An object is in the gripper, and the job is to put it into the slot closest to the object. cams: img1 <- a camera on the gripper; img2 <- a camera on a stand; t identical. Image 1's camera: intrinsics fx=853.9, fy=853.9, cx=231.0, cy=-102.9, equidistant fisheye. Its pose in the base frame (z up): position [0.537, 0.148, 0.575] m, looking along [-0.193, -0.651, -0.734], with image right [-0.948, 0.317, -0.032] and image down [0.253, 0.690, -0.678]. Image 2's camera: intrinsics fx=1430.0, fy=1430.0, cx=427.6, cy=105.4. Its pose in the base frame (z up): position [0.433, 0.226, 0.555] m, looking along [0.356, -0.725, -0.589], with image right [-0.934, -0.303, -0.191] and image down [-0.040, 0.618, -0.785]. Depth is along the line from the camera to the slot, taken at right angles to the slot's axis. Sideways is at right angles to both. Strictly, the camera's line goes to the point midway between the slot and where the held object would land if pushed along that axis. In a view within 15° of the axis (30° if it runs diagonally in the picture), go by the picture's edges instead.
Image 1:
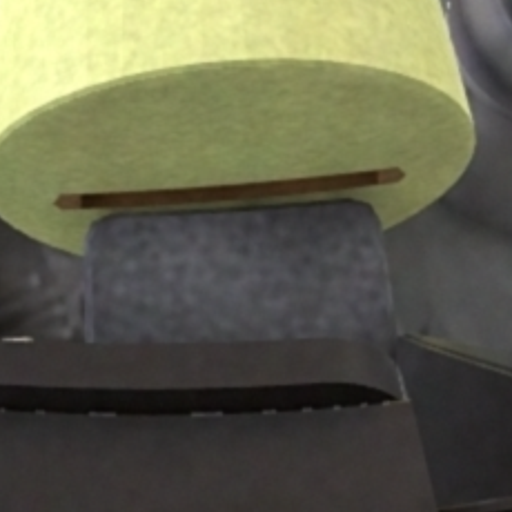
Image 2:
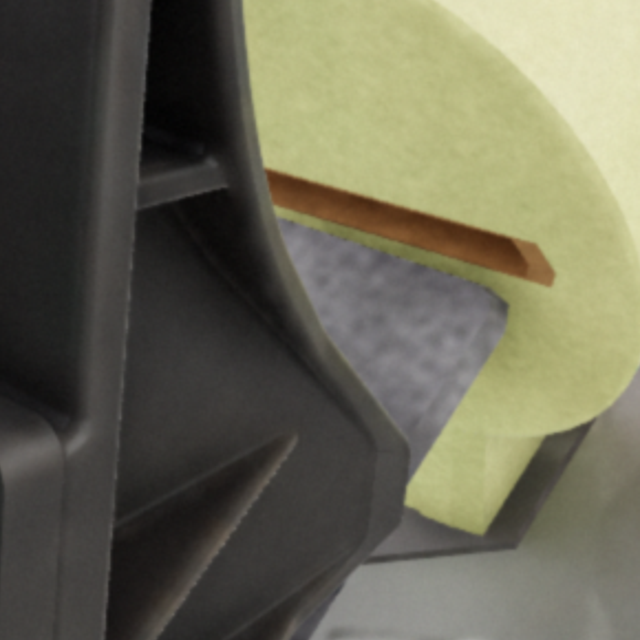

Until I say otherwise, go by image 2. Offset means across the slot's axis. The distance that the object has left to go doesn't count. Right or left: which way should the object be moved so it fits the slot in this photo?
left
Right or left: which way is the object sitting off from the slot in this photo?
right
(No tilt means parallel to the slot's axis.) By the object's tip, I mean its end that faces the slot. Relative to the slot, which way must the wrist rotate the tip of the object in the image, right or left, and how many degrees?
Right, 3 degrees
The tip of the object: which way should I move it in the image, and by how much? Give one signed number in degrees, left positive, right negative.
-3°
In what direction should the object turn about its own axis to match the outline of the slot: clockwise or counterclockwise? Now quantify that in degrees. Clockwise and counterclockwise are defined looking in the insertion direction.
Counterclockwise, 1°
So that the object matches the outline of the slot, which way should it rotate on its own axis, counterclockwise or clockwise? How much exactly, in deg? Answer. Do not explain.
Counterclockwise, 1°
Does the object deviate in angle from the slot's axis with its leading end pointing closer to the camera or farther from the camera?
Closer
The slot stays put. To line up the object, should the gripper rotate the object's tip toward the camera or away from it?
Rotate the tip 5° away from the camera.
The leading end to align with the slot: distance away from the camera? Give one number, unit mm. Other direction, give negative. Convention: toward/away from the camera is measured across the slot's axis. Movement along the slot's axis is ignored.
-4.7
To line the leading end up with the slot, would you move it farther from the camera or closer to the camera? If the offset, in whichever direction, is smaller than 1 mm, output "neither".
Closer
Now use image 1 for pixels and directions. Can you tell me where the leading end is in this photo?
[231, 206]
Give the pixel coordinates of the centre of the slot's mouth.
[230, 192]
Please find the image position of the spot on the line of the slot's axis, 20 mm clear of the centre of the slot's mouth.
[239, 288]
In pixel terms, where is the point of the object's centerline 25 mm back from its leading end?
[241, 327]
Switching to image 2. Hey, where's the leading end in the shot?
[354, 241]
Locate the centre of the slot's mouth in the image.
[348, 209]
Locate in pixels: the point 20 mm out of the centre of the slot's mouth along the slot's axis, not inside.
[270, 298]
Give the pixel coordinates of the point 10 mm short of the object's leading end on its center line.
[318, 289]
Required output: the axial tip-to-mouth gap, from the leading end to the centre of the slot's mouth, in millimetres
0.6 mm
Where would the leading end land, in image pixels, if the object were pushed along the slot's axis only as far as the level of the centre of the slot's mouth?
[356, 238]
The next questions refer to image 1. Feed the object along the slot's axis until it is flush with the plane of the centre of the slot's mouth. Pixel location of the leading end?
[231, 204]
